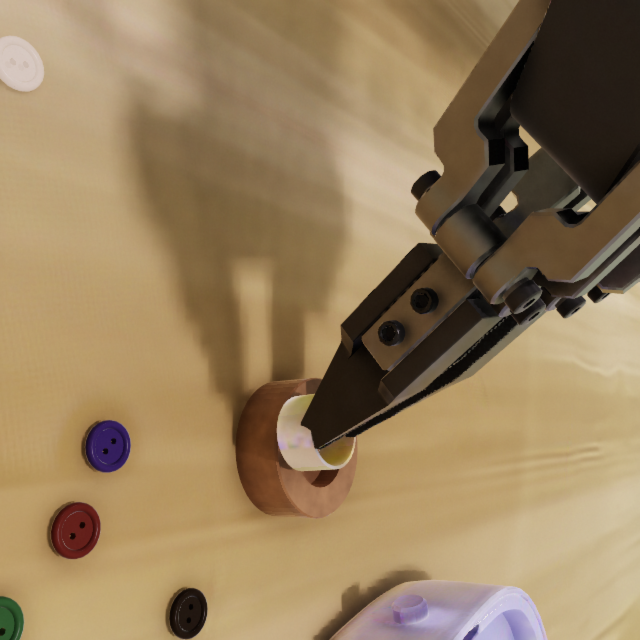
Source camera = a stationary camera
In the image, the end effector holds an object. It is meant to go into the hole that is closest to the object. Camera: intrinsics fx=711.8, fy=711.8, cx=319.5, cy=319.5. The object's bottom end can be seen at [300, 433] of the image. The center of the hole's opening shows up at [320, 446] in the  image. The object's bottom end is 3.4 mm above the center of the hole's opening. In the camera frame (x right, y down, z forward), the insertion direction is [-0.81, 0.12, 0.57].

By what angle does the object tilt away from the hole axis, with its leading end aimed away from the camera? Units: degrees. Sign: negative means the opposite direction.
1.2

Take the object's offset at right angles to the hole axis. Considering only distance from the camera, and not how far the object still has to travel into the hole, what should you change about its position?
Move it farther from the camera

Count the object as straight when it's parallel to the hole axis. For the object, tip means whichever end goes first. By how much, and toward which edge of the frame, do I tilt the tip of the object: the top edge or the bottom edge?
2.8° toward the top edge
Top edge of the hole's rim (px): [319, 406]
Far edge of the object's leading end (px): [323, 433]
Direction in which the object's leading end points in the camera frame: [-0.80, 0.17, 0.58]
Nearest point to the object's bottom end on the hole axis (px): [330, 446]
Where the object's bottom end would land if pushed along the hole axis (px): [290, 433]
